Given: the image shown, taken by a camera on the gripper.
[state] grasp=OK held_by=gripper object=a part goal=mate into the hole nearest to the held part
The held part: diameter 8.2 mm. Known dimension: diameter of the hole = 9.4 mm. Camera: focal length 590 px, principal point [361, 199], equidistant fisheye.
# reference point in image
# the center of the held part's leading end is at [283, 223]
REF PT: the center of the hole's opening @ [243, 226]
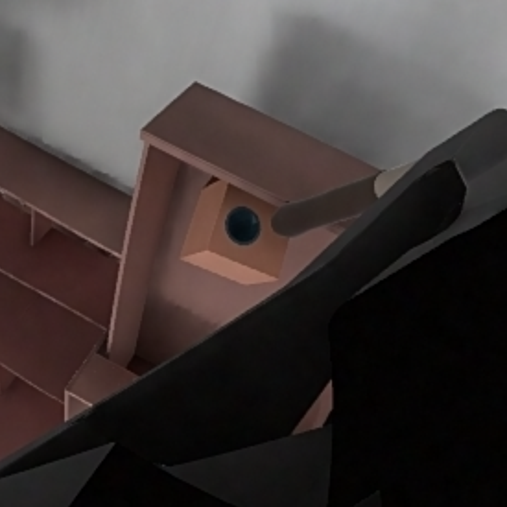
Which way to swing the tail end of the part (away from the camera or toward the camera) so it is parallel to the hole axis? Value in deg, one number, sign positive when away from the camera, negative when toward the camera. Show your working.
If it were straight, the part would be seen about 31° from end-on
It's seen about 26° from end-on
Its tail end leans 31 - 26 = 5° toward the camera, so its leading end points away from the camera
=> 5
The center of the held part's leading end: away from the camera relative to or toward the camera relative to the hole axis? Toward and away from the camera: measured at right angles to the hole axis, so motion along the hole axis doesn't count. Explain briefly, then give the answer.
Leading end at [283, 223], hole at [243, 226]
Gap along the axis ≈ 26.6 mm
Pushed straight in, it lands at [237, 237]
Its miss has a component of 8.6 px toward the camera
Scale that way ≈ 3.12 px/mm
Offset = 8.6 / 3.12 = 2.8 mm
=> toward
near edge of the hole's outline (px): [228, 230]
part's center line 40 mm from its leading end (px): [372, 193]
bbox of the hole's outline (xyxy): [228, 209, 257, 242]
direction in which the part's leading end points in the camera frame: [-0.53, 0.17, 0.83]
